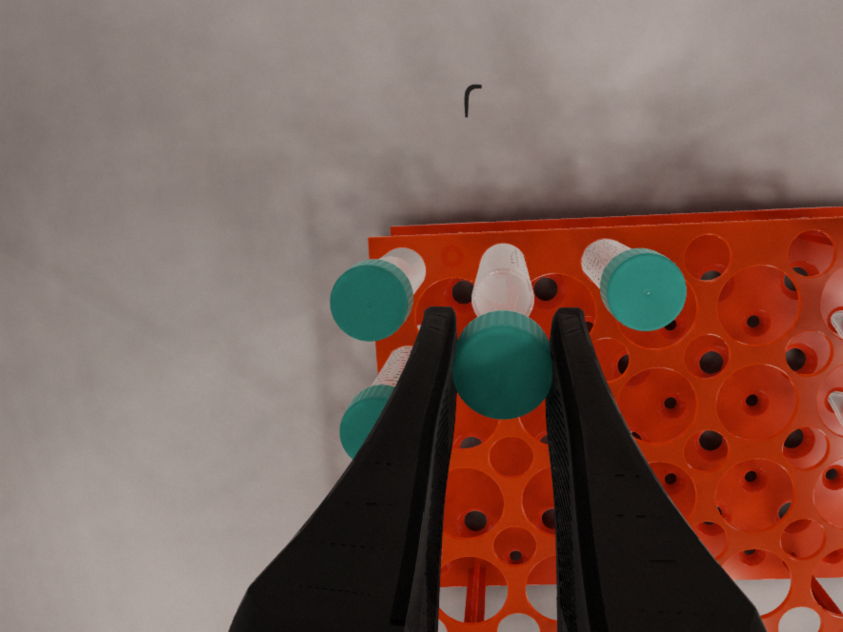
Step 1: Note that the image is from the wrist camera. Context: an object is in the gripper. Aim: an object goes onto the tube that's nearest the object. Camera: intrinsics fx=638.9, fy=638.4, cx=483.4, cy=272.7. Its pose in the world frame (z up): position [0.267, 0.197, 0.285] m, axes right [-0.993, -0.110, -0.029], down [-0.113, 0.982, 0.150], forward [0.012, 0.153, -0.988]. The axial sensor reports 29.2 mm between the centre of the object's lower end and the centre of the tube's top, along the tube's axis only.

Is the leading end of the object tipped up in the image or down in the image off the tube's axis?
up
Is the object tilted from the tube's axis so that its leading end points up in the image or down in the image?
up
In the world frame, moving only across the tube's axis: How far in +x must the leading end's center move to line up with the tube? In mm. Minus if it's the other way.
0.8
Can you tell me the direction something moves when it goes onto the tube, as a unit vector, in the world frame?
[0.00, 0.00, -1.00]
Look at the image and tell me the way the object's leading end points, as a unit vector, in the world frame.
[0.00, -0.09, -1.00]
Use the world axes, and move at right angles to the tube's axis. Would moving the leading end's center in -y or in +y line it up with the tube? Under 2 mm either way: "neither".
-y
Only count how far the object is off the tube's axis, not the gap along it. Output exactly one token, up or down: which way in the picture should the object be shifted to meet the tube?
up
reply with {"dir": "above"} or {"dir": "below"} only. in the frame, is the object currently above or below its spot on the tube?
{"dir": "below"}
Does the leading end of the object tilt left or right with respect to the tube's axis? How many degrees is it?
0 degrees
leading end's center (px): (503, 355)
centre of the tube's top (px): (502, 299)
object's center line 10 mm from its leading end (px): (502, 373)
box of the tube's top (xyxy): [471, 267, 534, 329]
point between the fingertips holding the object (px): (503, 329)
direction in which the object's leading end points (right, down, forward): [0.04, -0.24, 0.97]
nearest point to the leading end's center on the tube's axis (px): (502, 324)
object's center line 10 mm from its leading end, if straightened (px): (503, 369)
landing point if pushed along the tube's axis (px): (502, 325)
